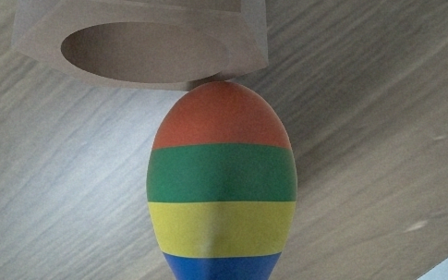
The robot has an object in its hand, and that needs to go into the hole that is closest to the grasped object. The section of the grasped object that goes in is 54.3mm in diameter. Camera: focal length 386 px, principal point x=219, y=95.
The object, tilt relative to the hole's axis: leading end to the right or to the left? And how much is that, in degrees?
0 degrees
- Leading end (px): x=220, y=83
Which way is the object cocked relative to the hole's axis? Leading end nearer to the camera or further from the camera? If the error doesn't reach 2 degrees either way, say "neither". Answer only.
neither
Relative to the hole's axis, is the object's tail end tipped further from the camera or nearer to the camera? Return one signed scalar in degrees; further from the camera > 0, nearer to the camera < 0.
-1
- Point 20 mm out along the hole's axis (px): x=146, y=115
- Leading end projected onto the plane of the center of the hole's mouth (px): x=220, y=82
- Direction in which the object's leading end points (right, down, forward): [-0.01, -0.96, 0.29]
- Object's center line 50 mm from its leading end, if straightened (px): x=222, y=209
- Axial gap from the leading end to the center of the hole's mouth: 0 mm
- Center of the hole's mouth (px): x=149, y=58
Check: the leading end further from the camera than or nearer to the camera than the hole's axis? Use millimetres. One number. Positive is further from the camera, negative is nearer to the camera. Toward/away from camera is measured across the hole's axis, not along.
26
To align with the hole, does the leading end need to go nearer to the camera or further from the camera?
Nearer
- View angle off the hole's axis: 69 degrees
